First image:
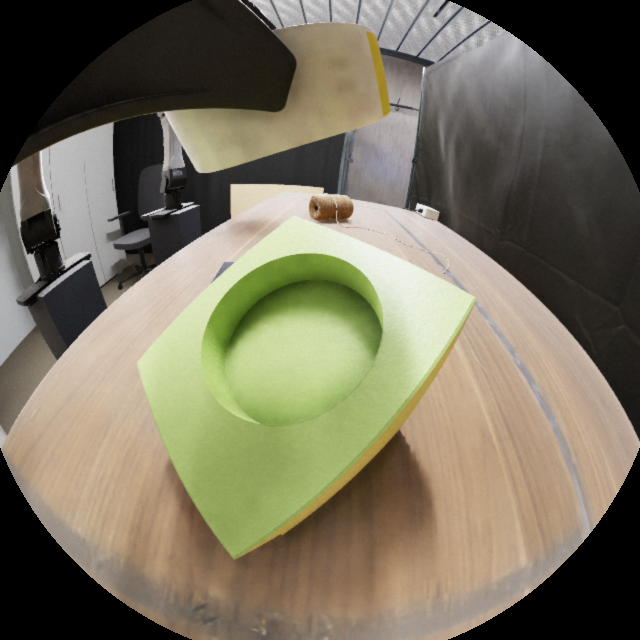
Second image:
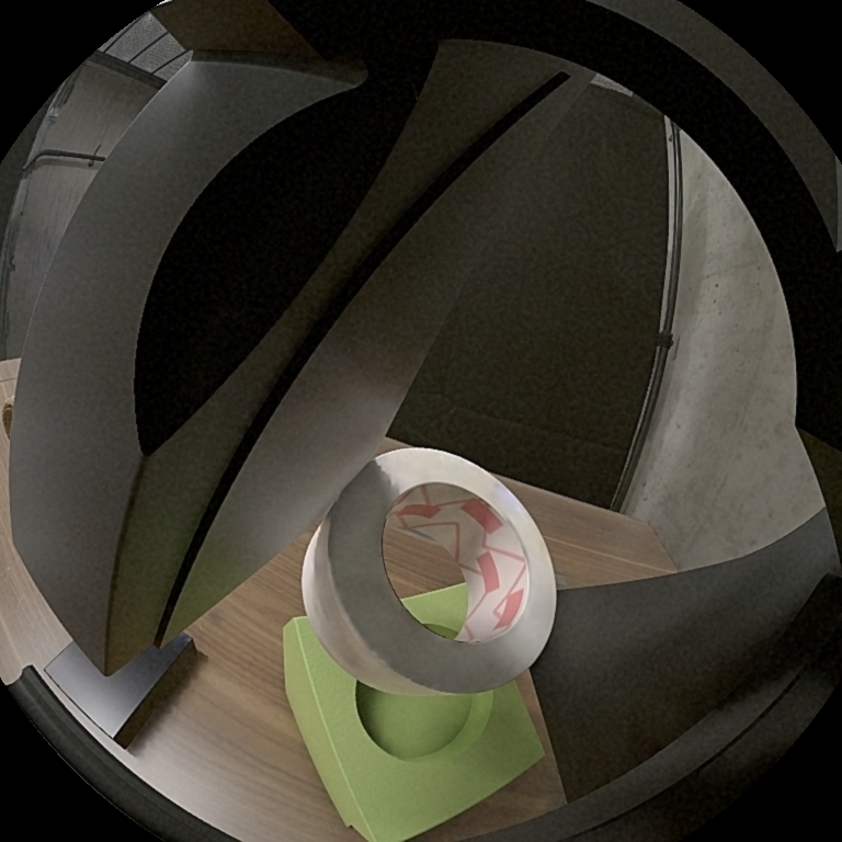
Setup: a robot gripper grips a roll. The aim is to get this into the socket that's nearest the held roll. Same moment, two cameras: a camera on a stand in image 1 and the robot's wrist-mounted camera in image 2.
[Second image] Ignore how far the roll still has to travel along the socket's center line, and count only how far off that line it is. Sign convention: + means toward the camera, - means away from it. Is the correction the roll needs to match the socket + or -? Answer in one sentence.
The correction is -.
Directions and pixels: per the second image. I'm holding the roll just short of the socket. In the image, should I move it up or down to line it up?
down
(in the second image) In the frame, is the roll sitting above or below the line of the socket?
Above
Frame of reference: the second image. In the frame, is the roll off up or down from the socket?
up
